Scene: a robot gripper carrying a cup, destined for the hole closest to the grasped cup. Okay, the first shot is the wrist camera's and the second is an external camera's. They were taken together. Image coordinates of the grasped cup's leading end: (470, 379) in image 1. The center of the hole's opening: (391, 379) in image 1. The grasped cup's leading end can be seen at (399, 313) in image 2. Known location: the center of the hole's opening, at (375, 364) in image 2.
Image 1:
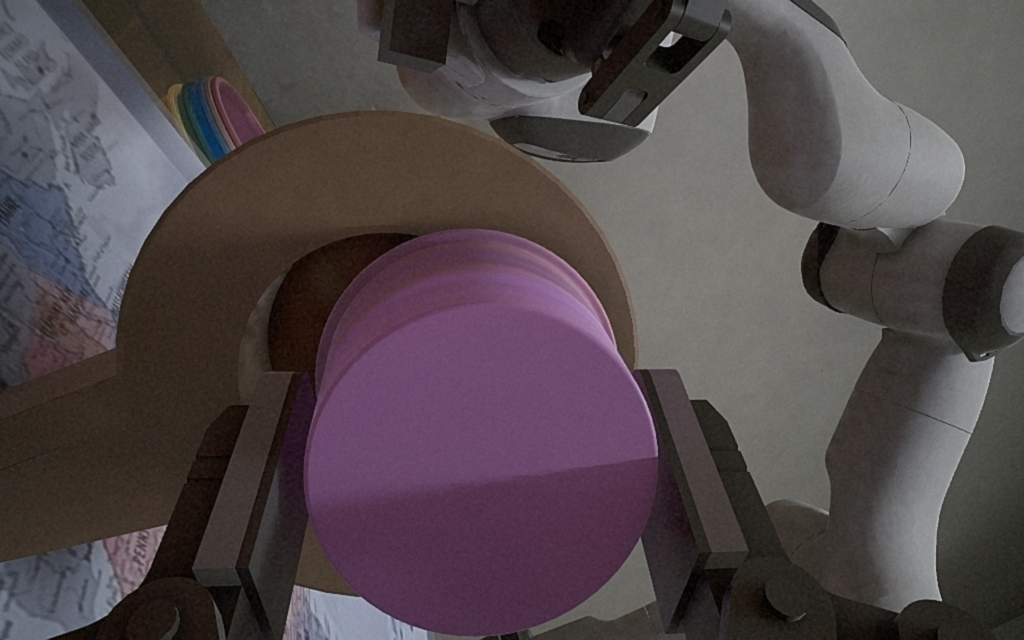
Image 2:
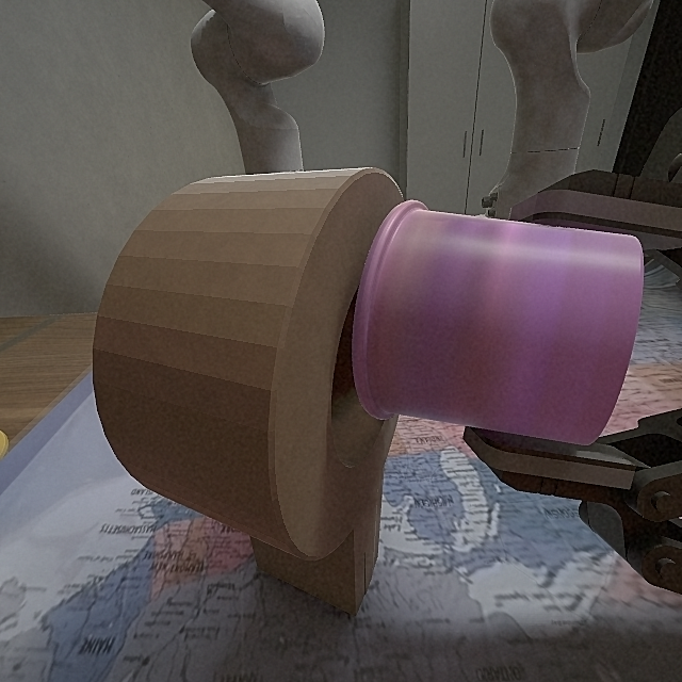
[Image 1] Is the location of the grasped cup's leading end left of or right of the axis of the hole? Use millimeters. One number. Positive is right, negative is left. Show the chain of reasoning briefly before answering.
Leading end at (470, 379), hole at (391, 379)
Gap along the axis ≈ 6.7 mm
Pushed straight in, it lands at (468, 369)
Its miss has a component of 77.1 px right
Scale that way ≈ 4.27 px/mm
Offset = 77.1 / 4.27 = 18.1 mm
=> 18.1

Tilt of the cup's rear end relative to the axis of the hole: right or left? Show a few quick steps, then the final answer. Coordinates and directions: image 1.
Leading end at (470, 379)
50 mm back along its center line: (484, 467)
If it were straight, that would be at (493, 491)
The difference has a component of 9.0 px left
At about 6.59 px/mm, that's 9.0 / 6.59 = 1.4 mm
Its rear end leans asin(1.4 / 50) = 2° that way, so its leading end points right
=> Left

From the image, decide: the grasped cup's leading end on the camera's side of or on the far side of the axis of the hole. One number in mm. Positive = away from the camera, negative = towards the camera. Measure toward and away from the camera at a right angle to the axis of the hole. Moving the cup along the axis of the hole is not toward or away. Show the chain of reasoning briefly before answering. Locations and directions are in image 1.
Image 1: leading end at (470, 379), hole at (391, 379)
Image 2: leading end at (399, 313), hole at (375, 364)
Let g be the gap along the axis, d the offset away from image 1's camera, and s the offset to the right in image 1
s ≈ 18.0 mm
In image 1 it looks -2.1 mm out along the axis: 0.35 g + 0.92 d - 0.16 s = -2.1
In image 2 it looks 5.0 mm out along the axis: 0.96 g + 0.28 d - 0.05 s = 5.0
Solving: g = 6.6 mm, d = -1.7 mm
=> -1.7

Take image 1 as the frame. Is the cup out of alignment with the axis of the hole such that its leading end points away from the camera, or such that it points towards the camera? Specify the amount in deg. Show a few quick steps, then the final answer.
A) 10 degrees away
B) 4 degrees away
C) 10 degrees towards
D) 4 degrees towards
If it were straight, the cup would be seen about 20° from end-on
It's seen about 16° from end-on
Its rear end leans 20 - 16 = 4° towards the camera, so its leading end points away from the camera
=> B

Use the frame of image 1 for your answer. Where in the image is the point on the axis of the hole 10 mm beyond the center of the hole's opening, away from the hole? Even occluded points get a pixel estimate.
(389, 394)

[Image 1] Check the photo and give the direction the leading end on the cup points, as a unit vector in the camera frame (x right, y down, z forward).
[-0.11, -0.18, 0.98]

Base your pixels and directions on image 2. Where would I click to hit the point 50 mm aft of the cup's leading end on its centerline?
(585, 340)

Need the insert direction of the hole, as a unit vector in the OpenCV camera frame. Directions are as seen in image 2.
[-0.91, -0.14, 0.39]

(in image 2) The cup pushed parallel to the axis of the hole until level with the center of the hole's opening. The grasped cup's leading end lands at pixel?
(379, 311)

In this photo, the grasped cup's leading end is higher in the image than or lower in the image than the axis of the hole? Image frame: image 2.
Higher

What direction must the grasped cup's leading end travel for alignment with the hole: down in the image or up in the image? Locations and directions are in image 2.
Down
